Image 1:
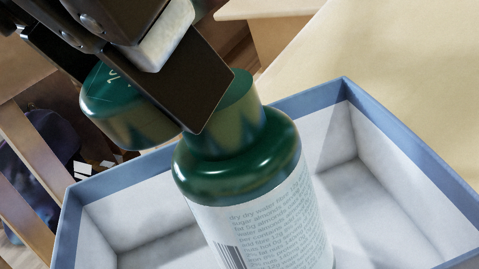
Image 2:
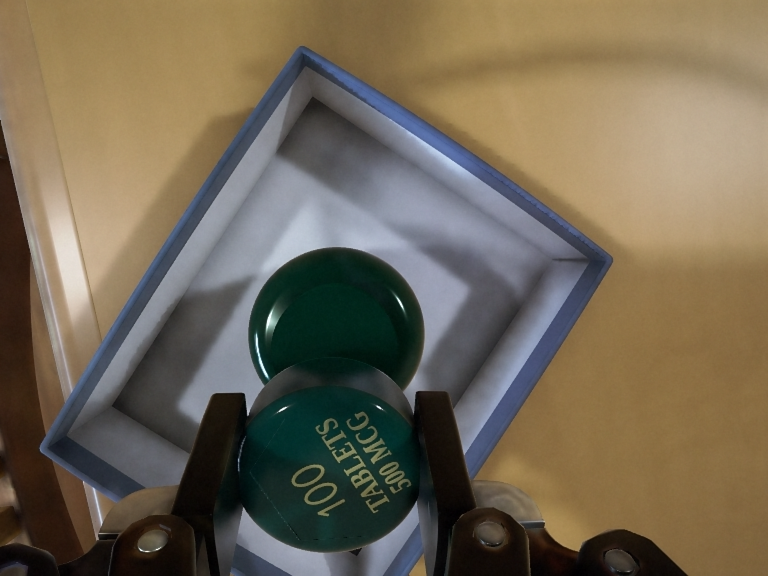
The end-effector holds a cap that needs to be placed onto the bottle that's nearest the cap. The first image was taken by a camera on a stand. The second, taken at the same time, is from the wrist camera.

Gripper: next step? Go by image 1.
Tilt the cap's back end 11 degrees to the right and 7 degrees away from the viewer, pivoting on its leading end. Move the cap 16.3 mm to the right and 9.1 mm away from the viewer. Then push it straight on.
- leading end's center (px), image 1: [163, 103]
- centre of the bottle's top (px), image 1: [210, 91]
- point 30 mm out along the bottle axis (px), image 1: [179, 11]
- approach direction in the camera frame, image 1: [0.30, 0.78, 0.54]
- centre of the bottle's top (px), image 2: [334, 350]
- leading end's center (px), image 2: [331, 433]
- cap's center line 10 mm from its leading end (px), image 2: [330, 457]
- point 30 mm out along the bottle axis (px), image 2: [330, 374]
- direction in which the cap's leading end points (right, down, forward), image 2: [-0.05, -0.28, 0.96]
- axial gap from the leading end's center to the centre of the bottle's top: 6.9 mm
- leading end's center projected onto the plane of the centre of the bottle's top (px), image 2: [332, 425]
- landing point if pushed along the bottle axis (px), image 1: [171, 121]
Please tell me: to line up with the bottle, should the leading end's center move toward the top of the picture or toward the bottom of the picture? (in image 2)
up
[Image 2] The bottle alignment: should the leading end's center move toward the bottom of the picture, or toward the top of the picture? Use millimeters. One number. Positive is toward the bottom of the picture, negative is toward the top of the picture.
-18.7
